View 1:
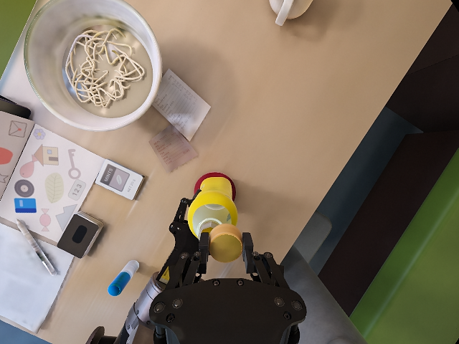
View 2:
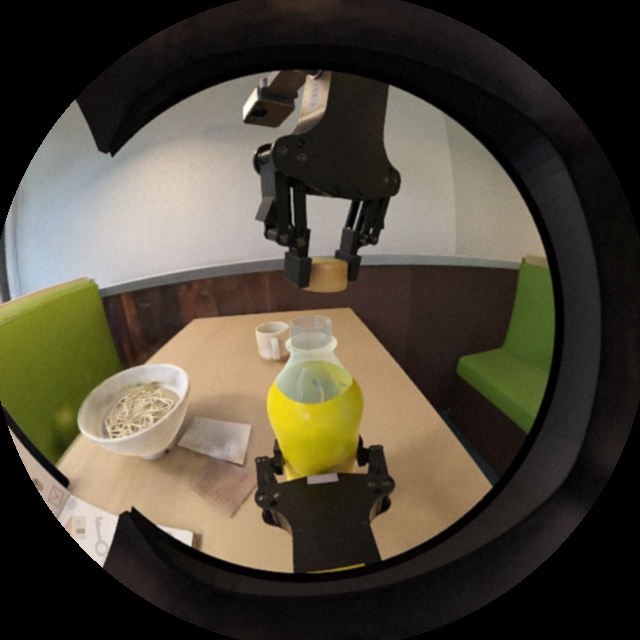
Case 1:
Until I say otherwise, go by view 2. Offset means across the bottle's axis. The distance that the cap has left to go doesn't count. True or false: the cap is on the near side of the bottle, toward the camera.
False

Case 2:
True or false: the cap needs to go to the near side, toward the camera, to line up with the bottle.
True

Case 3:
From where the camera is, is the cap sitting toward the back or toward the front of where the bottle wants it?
back

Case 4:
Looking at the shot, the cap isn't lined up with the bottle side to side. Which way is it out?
Right

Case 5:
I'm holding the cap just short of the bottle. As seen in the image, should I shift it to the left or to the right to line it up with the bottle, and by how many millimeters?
To the left, 8 mm

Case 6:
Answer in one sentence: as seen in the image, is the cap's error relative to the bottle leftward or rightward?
Its error is rightward.

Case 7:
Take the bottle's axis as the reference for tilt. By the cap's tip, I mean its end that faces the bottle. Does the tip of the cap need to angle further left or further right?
Further right

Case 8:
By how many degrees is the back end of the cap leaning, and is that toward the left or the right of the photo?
4°, toward the right.

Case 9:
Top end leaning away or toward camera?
toward

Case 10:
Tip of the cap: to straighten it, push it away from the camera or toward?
Toward
